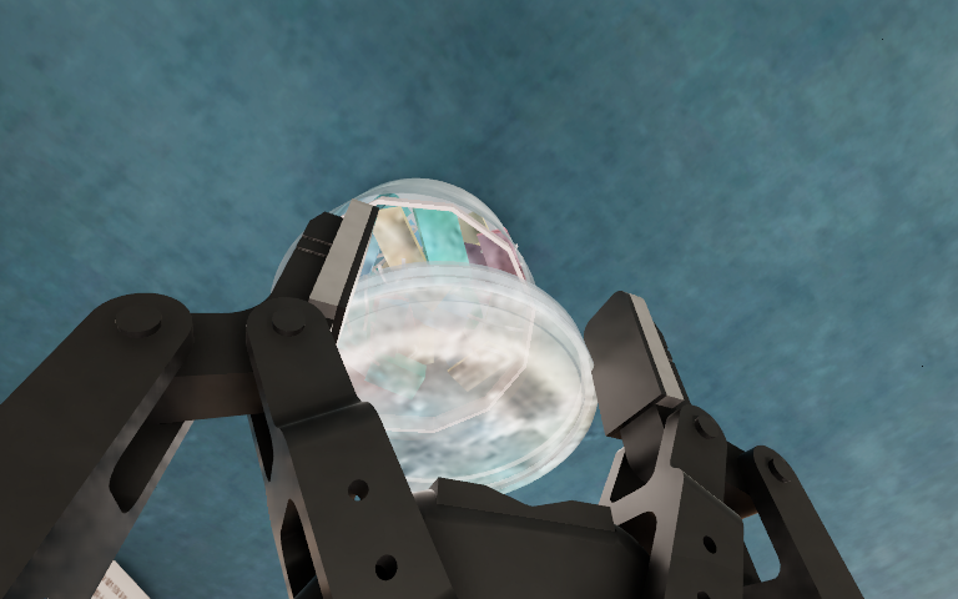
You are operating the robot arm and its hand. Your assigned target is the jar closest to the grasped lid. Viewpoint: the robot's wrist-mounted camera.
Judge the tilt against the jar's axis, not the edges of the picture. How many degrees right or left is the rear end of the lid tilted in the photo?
3° right.

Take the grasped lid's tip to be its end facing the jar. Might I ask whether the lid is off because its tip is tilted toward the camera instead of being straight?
Yes

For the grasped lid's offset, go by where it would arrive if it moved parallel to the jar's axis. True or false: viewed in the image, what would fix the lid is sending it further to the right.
False

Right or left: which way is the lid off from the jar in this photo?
It's off to the right.

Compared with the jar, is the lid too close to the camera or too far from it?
Too far
